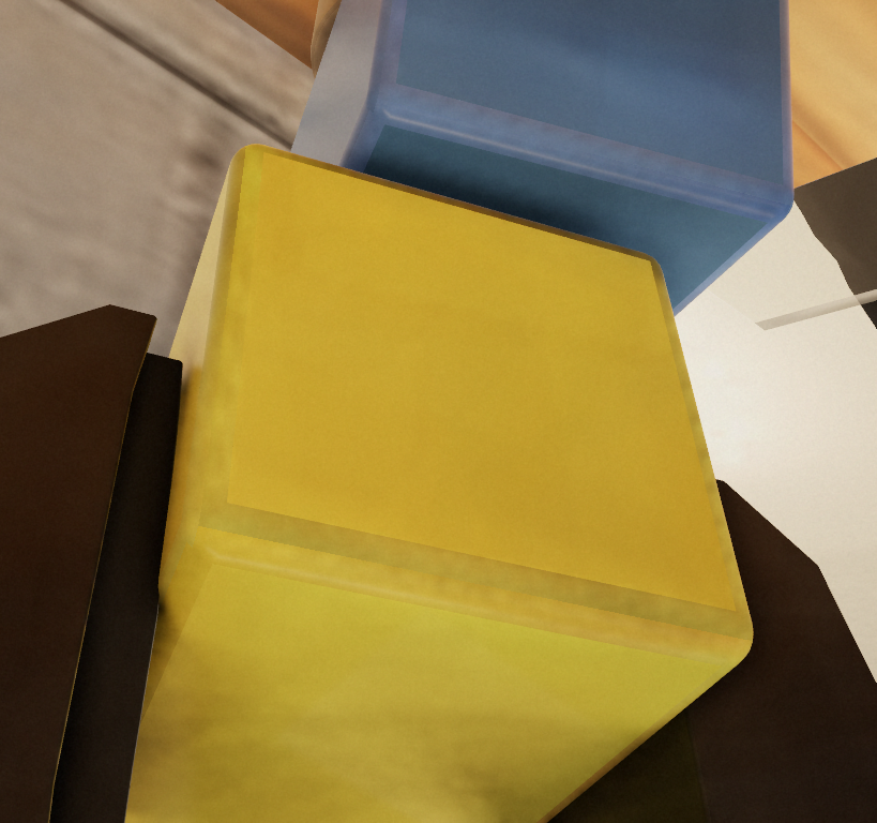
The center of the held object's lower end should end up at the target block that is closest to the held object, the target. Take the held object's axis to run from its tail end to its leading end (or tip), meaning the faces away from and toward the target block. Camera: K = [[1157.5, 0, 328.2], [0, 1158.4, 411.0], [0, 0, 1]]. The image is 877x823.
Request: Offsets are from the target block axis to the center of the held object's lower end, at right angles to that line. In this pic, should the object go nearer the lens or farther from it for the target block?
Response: Farther
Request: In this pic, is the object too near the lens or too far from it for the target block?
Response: Too near
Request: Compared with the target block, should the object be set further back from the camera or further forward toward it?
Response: Further back
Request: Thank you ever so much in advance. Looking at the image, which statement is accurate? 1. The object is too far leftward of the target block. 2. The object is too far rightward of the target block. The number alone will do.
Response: 1
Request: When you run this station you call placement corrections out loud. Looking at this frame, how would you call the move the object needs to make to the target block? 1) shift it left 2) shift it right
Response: 2
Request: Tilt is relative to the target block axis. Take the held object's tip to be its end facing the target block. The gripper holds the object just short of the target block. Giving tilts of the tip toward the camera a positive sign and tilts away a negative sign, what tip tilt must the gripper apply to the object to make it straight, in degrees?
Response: +17.7°
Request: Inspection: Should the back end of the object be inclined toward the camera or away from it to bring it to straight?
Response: The back end should be inclined 17.7° away from the camera.
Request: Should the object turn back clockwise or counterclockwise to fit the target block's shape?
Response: counterclockwise
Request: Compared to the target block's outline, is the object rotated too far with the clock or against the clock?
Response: with
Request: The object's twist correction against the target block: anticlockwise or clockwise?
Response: The twist correction is anticlockwise.
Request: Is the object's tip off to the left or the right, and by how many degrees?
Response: The left, 5.5°
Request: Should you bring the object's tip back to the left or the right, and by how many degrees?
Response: The right, 5.5°
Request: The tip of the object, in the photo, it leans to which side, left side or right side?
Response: left
